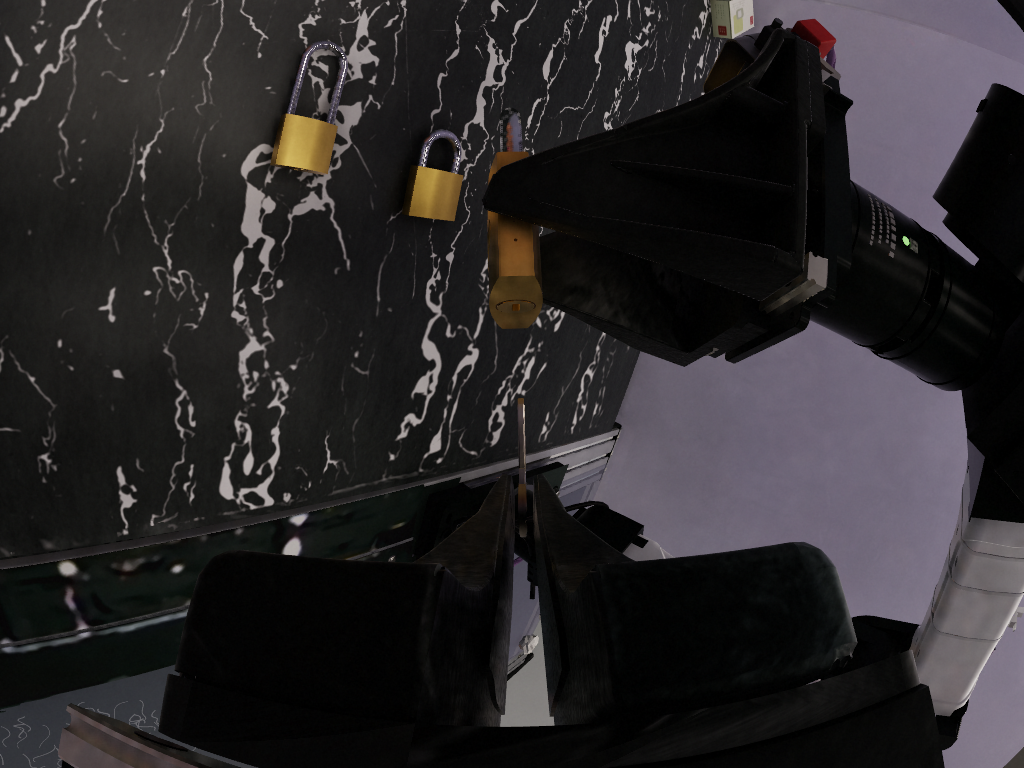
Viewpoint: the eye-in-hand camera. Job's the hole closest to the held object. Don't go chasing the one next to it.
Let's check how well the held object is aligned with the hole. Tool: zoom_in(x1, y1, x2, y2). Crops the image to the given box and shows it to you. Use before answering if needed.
zoom_in(380, 270, 650, 540)
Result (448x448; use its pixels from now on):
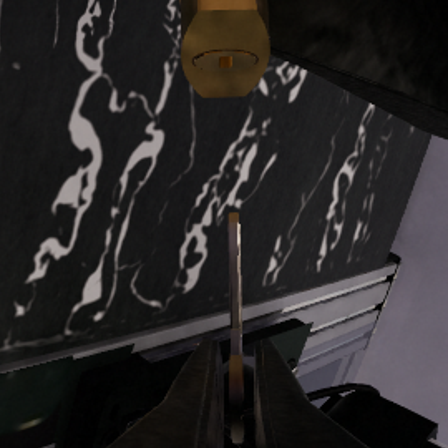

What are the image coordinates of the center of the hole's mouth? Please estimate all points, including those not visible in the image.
(225, 61)

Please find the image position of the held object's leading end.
(233, 212)

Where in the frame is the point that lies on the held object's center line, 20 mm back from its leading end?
(235, 324)

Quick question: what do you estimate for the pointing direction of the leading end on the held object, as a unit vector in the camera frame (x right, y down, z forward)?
[-0.02, -1.00, 0.07]

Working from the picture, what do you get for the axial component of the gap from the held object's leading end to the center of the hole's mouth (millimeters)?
26.1

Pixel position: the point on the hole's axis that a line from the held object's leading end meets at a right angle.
(230, 207)

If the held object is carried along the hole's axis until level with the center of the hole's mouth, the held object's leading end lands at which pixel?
(229, 73)

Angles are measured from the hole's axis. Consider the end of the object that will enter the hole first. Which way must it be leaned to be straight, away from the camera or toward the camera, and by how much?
Away from the camera, 4.9°

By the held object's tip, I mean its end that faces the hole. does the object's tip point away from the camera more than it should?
no

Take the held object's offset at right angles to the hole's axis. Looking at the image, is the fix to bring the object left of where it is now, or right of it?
The fix is to bring it left.

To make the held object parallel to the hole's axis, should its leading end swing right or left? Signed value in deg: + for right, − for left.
-0.7

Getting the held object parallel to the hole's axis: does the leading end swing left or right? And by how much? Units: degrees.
0.7° left

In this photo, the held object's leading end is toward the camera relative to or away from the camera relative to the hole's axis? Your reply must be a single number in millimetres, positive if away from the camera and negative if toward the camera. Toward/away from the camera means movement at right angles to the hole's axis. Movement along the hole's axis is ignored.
6.7

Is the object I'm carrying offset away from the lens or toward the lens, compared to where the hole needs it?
It's offset away from the lens.
